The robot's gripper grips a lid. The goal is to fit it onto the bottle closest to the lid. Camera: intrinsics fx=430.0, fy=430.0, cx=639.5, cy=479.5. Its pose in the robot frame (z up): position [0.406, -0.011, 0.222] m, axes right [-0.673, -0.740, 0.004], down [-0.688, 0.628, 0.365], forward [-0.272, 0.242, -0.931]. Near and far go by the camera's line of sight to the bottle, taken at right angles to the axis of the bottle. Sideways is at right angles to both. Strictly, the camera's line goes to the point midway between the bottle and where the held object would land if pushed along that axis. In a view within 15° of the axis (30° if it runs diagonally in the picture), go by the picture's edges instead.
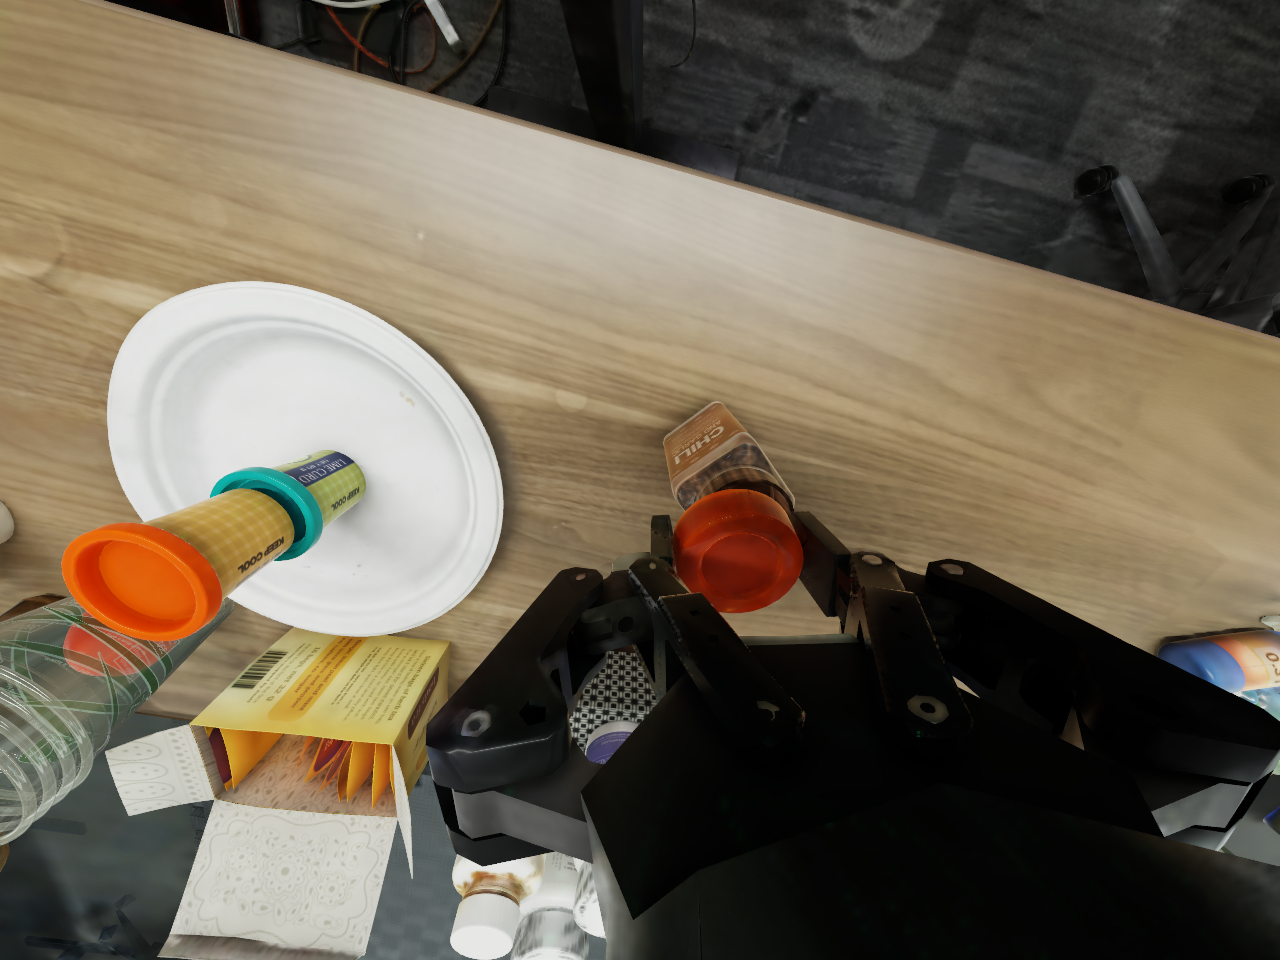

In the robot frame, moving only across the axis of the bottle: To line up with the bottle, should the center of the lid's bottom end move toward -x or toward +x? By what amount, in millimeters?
-x, 2.7 mm
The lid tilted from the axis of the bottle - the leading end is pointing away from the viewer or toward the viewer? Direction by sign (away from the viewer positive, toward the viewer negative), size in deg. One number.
-5
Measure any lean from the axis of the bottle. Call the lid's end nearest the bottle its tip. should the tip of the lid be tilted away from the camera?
yes
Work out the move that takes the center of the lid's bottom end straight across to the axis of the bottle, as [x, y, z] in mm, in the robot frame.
[-2.7, -7.7, 0.0]
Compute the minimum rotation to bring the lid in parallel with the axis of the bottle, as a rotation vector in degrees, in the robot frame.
[5, 4, 0]
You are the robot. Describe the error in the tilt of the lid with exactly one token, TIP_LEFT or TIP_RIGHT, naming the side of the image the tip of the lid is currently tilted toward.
TIP_RIGHT
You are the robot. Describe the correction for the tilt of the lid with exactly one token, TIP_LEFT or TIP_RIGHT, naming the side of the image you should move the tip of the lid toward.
TIP_LEFT
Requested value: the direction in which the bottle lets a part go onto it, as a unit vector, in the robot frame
[0.00, 0.00, -1.00]
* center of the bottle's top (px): (746, 522)
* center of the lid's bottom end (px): (731, 540)
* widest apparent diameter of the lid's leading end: 120 px
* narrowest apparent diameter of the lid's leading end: 96 px
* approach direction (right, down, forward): [0.00, -0.36, 0.93]
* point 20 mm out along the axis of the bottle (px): (760, 548)
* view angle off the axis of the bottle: 30°
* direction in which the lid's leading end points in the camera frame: [0.01, -0.46, 0.89]
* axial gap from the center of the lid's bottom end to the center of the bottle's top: 8.3 mm
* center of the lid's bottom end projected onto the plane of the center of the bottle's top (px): (727, 529)
